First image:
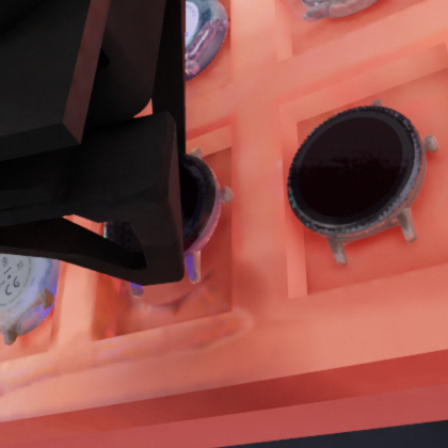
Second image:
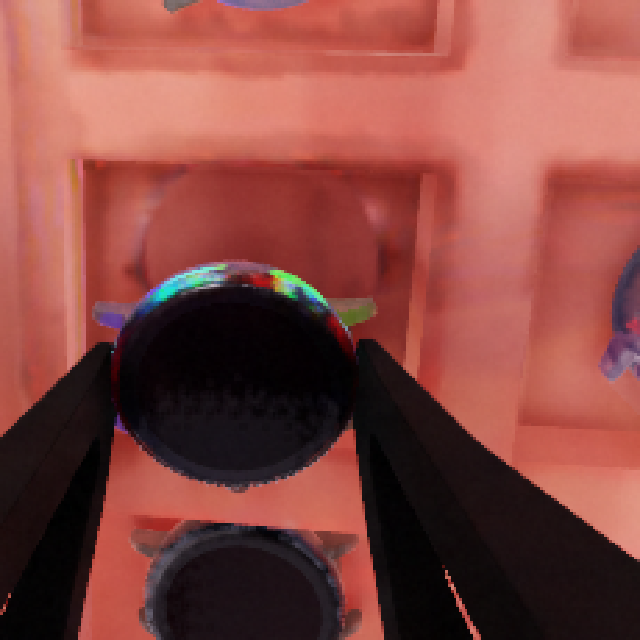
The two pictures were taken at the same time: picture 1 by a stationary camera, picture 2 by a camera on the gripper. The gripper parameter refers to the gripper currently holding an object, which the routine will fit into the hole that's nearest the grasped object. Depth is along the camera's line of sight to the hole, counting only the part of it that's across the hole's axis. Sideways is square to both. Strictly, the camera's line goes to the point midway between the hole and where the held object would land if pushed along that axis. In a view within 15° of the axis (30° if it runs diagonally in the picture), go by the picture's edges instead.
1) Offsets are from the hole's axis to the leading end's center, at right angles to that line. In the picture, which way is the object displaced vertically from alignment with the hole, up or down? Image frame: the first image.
Up
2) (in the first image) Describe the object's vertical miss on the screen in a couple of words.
Too far up
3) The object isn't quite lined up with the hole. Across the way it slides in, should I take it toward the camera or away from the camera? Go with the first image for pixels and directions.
away
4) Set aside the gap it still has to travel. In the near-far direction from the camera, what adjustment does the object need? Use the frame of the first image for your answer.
Move it farther from the camera.
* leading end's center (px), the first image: [173, 223]
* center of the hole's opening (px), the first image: [163, 231]
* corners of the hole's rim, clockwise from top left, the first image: [109, 170], [232, 121], [232, 311], [91, 344]
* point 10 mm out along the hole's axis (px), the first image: [144, 219]
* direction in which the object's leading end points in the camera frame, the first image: [0.52, 0.50, 0.69]
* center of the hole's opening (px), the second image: [239, 309]
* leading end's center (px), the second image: [235, 352]
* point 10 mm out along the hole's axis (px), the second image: [234, 335]
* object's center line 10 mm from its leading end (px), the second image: [233, 386]
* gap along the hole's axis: 3.2 mm
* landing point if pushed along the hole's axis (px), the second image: [236, 343]
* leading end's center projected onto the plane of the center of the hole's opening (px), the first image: [179, 227]
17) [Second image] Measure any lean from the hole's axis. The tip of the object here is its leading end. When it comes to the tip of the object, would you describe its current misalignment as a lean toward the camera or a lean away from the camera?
Toward
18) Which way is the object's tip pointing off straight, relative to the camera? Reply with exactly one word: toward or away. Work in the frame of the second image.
toward
